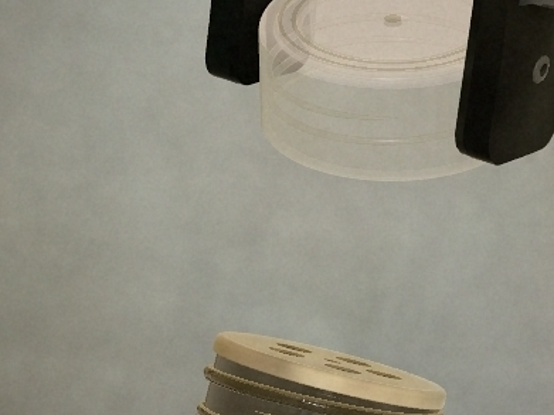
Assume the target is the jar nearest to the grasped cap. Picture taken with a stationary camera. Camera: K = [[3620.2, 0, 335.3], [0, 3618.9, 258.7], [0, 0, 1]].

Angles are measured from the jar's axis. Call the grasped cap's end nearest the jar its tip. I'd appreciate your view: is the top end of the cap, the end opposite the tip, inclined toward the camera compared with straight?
Yes

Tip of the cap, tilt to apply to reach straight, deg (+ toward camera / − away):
27°

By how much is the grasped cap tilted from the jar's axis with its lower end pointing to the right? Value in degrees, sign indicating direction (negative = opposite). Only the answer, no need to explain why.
13

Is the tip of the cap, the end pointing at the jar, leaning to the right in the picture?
Yes

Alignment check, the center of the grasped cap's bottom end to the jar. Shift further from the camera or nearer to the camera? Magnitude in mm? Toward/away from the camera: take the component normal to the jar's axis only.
Unclear from this view: somewhere between 5.0 mm nearer and 5.0 mm further. A closer look or another angle would help.

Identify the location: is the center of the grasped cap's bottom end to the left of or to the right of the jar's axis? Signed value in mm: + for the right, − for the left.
-0.2

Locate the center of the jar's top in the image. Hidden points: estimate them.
(332, 360)

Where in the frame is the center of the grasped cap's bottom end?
(393, 118)

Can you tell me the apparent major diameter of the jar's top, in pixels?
238

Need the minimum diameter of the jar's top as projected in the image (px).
25

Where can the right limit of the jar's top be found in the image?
(448, 390)

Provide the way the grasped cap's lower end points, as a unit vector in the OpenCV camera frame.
[0.01, 0.87, 0.50]

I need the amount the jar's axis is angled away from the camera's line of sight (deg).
84

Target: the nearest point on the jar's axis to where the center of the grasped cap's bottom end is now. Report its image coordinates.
(394, 118)

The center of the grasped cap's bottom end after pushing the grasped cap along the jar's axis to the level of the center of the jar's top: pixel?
(331, 359)
